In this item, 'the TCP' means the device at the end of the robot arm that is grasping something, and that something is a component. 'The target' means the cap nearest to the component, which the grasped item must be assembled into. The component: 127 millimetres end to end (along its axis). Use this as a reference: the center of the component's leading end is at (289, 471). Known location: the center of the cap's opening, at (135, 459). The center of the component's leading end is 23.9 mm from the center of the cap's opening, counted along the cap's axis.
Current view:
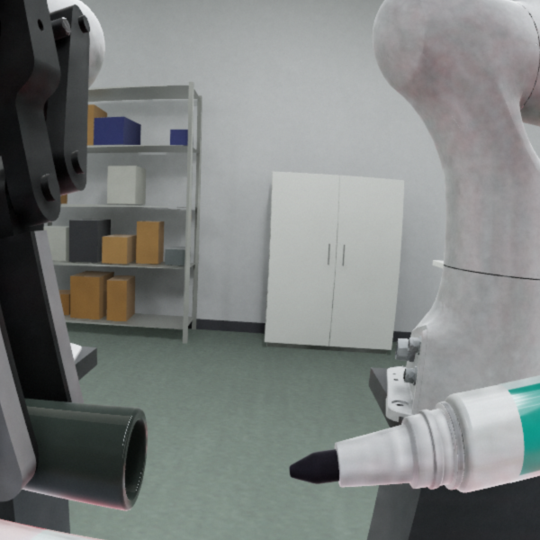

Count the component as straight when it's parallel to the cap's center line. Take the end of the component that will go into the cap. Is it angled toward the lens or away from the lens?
Away from the lens

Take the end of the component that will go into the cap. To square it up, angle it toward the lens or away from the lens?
Toward the lens

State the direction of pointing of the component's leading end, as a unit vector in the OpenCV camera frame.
[-0.96, 0.15, 0.23]

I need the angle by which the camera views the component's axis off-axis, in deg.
89

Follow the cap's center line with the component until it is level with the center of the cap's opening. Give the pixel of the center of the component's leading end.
(139, 456)

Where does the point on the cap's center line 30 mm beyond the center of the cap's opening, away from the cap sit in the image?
(329, 478)

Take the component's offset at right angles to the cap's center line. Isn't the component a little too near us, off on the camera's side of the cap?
No

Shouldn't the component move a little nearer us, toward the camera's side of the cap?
Yes

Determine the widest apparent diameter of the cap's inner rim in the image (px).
80

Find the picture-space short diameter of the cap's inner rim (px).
17

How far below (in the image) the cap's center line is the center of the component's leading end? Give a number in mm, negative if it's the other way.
-0.6

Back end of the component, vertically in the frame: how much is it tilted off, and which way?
12°, up

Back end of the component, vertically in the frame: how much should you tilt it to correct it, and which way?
12°, down
